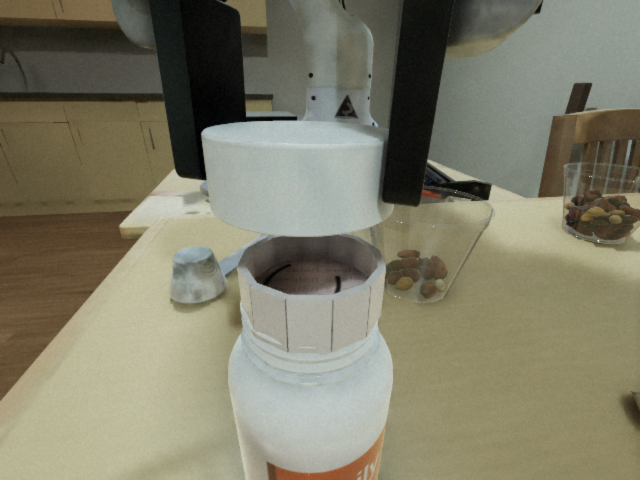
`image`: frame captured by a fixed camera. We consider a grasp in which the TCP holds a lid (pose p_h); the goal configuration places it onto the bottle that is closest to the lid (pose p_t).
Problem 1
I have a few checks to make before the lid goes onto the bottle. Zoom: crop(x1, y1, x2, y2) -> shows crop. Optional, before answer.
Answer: crop(170, 60, 460, 350)
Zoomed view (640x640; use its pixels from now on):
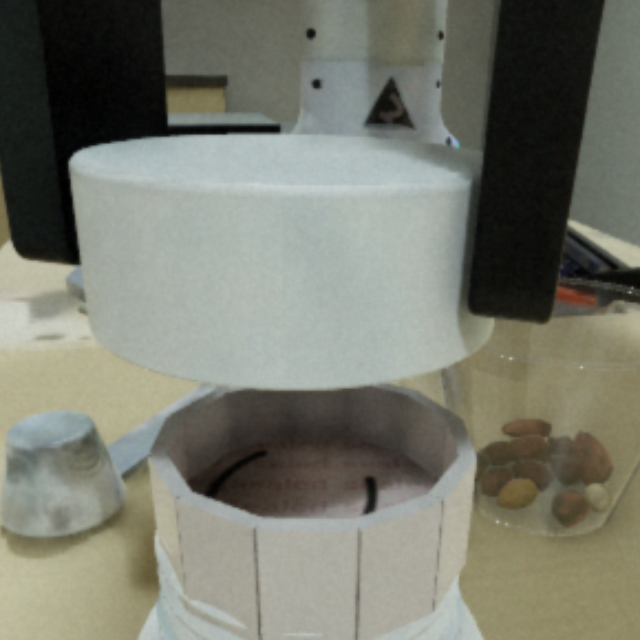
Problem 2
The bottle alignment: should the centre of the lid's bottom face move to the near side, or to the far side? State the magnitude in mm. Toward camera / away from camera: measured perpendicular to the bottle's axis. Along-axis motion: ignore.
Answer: 2.7 mm to the near side
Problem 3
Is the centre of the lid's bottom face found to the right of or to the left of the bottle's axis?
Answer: left
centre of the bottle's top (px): (314, 435)
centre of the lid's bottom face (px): (294, 309)
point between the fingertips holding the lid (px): (292, 282)
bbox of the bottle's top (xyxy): [148, 373, 477, 530]
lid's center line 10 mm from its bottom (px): (294, 219)
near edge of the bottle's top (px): (317, 533)
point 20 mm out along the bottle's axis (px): (313, 271)
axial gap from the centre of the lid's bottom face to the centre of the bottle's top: 14.9 mm
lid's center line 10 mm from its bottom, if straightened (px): (292, 219)
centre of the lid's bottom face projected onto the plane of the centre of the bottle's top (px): (296, 425)
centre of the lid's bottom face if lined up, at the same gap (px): (313, 316)
